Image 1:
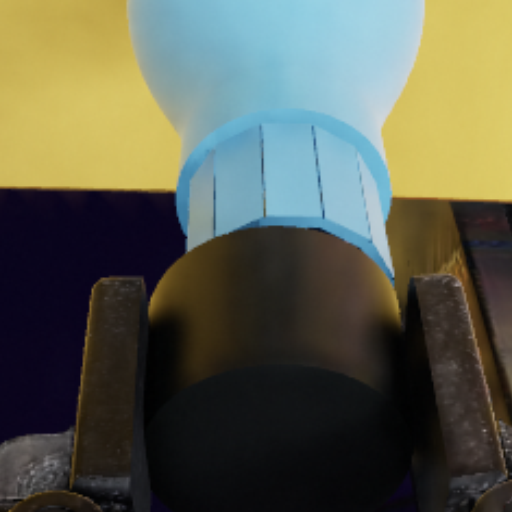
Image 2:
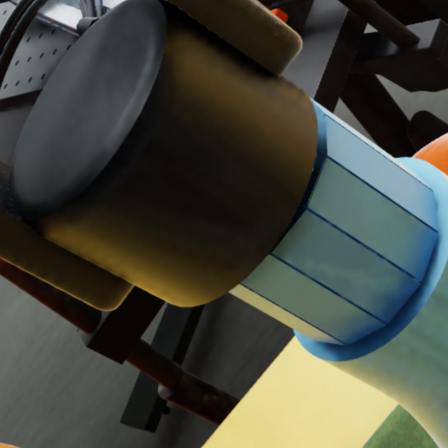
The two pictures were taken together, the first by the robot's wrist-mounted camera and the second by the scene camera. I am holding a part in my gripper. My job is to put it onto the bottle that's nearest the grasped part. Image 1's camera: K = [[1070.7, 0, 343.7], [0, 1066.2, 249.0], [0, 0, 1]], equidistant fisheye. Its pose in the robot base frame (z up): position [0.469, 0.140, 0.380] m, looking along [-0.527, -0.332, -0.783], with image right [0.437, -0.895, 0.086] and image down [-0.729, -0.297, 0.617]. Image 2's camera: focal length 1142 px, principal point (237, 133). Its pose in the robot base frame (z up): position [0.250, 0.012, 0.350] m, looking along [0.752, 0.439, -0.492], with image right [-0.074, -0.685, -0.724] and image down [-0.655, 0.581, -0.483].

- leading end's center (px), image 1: (273, 325)
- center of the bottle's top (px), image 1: (289, 300)
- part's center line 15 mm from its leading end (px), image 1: (276, 397)
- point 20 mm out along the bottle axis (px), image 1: (296, 395)
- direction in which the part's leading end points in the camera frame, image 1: [-0.08, -0.62, 0.78]
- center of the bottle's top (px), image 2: (251, 183)
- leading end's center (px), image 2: (229, 191)
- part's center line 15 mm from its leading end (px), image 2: (152, 144)
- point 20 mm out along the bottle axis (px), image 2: (151, 119)
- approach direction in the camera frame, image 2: [0.72, 0.48, 0.49]
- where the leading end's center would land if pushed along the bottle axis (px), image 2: (246, 201)
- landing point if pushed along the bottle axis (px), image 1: (272, 309)

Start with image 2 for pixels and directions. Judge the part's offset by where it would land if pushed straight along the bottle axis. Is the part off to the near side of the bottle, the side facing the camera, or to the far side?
near

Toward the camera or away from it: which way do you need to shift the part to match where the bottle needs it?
Away

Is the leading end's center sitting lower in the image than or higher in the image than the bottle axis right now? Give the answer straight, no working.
lower
